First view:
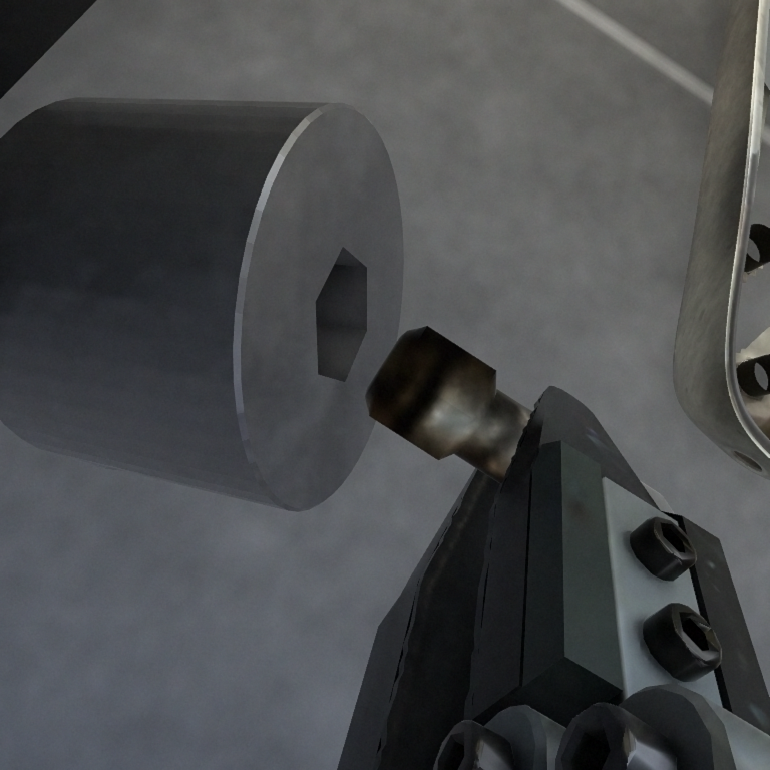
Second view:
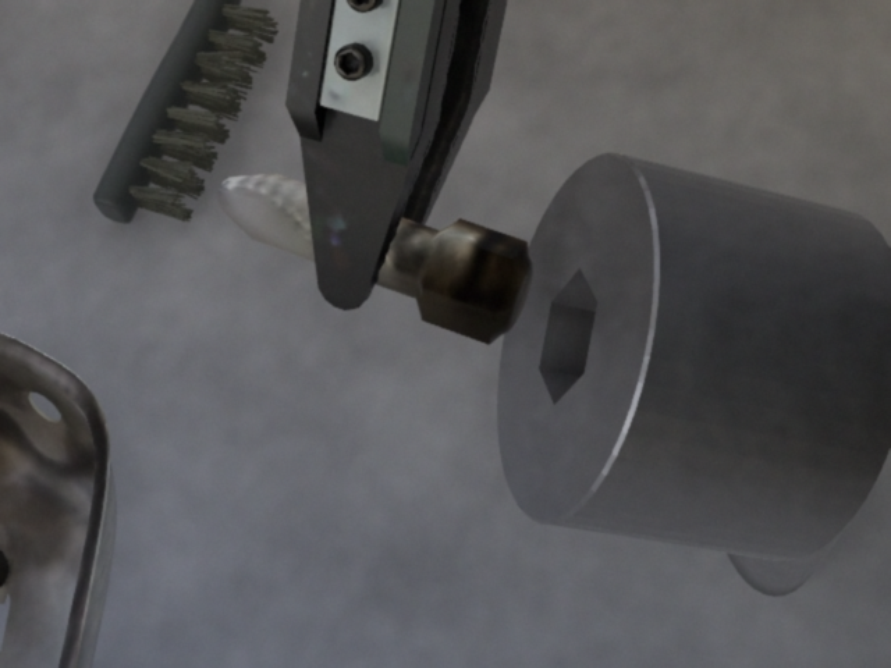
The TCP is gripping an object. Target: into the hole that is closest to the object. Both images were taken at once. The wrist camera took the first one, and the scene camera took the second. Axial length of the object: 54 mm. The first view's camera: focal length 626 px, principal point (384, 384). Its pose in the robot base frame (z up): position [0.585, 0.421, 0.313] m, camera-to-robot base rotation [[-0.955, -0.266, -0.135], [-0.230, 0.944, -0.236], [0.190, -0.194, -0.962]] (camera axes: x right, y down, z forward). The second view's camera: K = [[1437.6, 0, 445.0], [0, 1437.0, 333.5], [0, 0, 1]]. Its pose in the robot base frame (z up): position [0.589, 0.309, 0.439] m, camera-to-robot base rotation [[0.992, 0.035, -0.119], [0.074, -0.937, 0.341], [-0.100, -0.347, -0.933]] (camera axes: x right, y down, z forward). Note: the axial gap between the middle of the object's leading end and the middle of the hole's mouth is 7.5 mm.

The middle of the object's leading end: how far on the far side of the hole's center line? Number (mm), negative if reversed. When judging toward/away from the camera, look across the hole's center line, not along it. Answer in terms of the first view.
0

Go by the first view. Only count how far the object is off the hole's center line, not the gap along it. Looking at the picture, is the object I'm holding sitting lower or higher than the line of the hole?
lower

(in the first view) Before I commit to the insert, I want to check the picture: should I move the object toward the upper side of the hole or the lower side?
Move it toward the upper side in the picture.

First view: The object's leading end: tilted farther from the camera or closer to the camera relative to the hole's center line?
Closer

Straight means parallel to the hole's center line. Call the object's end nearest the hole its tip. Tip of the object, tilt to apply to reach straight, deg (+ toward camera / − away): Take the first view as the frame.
-17°
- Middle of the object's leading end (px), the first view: (383, 362)
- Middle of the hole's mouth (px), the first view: (344, 317)
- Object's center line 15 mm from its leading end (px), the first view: (466, 415)
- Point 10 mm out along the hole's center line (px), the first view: (405, 325)
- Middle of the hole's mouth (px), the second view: (567, 336)
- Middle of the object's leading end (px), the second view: (522, 298)
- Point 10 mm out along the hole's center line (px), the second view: (509, 325)
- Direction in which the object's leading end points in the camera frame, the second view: [0.92, 0.33, -0.19]
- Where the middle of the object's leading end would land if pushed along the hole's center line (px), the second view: (564, 306)
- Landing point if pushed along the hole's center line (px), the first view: (338, 355)
